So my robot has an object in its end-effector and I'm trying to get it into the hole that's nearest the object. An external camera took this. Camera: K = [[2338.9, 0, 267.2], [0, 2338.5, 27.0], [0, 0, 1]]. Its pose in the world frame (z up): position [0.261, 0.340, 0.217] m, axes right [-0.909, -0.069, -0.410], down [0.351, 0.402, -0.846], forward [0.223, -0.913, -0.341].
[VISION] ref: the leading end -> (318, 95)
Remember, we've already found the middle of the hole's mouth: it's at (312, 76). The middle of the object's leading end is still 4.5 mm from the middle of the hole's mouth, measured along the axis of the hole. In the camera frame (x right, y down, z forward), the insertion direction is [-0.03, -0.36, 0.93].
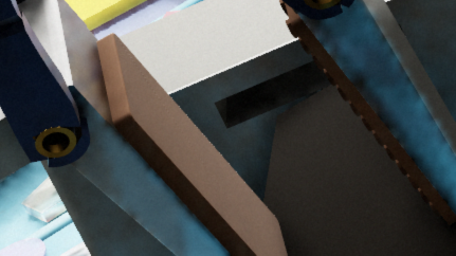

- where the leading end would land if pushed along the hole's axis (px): (317, 85)
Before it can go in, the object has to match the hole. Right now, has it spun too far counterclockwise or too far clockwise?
counterclockwise
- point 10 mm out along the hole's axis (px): (315, 99)
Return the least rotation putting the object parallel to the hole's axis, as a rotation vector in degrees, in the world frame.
[22, 2, -1]
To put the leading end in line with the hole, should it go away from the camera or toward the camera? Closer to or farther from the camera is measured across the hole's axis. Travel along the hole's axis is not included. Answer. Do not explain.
toward
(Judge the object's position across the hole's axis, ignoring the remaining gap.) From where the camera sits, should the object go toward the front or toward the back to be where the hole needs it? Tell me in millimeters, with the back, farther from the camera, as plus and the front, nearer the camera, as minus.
-1.8 mm
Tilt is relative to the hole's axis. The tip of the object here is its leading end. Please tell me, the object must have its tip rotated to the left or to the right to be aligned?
To the right.
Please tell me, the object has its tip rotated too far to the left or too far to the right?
Too far to the left.
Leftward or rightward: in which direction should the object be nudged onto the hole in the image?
Leftward
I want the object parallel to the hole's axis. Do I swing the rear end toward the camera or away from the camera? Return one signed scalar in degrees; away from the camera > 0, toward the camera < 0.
-21
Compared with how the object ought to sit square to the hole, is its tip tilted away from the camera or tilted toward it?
Toward it
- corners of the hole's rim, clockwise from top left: (214, 102), (399, 24), (411, 50), (227, 128)
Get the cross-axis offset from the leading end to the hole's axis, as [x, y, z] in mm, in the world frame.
[0.1, 0.0, 1.9]
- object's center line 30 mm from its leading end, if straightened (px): (327, 167)
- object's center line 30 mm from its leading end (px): (357, 216)
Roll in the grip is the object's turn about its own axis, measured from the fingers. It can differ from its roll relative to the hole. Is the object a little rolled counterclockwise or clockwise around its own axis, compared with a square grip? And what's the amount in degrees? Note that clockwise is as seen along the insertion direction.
counterclockwise, 1°
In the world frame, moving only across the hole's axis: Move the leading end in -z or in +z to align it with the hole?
+z
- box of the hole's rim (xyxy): [214, 24, 411, 128]
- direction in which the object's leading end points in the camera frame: [-0.20, -0.64, 0.74]
